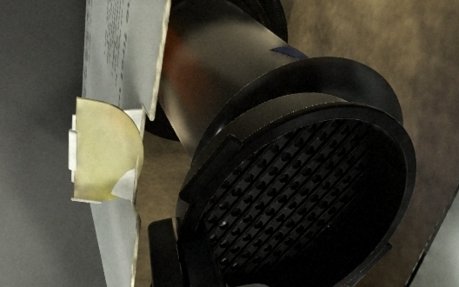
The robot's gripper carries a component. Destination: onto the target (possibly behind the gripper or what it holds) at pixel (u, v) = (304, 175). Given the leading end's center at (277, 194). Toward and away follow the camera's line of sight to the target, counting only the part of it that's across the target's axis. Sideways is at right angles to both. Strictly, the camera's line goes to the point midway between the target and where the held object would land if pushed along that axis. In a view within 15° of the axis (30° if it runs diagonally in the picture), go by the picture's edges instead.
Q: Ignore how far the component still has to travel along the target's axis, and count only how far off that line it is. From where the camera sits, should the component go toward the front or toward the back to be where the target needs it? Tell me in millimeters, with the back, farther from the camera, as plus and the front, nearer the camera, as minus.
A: +19 mm
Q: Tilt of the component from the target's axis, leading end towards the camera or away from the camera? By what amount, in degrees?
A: 1 degree towards
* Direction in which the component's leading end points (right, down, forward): [-0.35, -0.57, 0.74]
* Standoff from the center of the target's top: 0.020 m
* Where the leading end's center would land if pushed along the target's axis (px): (253, 161)
